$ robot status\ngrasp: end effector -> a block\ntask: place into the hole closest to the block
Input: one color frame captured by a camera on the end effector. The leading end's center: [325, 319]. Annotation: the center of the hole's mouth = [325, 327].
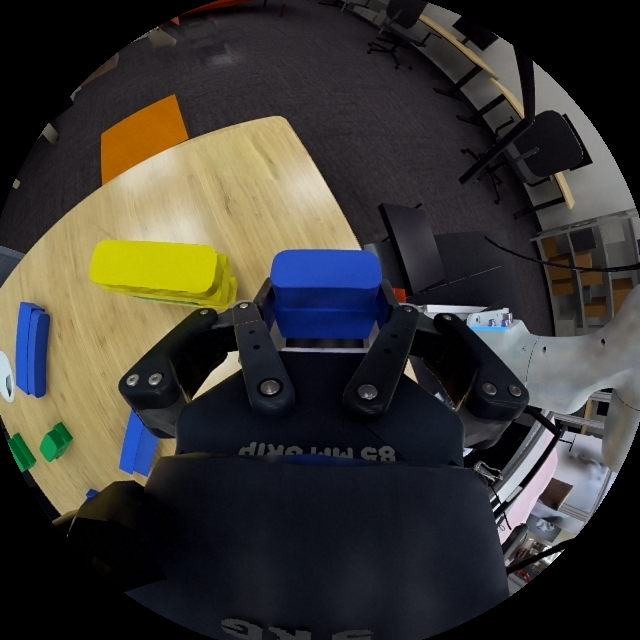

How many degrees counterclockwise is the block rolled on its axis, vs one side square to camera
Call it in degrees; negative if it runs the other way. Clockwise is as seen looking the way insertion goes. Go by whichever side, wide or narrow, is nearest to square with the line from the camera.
0
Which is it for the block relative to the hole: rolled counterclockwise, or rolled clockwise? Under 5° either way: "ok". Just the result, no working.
ok
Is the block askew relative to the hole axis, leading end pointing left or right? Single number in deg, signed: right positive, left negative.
1
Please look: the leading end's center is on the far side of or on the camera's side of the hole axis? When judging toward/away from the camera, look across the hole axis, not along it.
far side
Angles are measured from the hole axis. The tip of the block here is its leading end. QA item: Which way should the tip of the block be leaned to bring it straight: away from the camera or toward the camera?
The tip should be leaned 3° toward the camera.
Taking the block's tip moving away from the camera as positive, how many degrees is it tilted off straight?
3°
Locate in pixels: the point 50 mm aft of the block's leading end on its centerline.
[325, 276]
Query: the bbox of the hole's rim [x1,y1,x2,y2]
[280, 308, 369, 348]
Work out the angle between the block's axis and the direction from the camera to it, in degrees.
29°
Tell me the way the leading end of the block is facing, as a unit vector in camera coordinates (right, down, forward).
[0.02, 0.48, 0.88]
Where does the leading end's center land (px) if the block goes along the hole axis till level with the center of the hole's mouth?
[325, 323]
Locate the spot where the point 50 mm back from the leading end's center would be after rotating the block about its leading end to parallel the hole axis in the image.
[326, 272]
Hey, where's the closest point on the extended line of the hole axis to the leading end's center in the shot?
[325, 323]
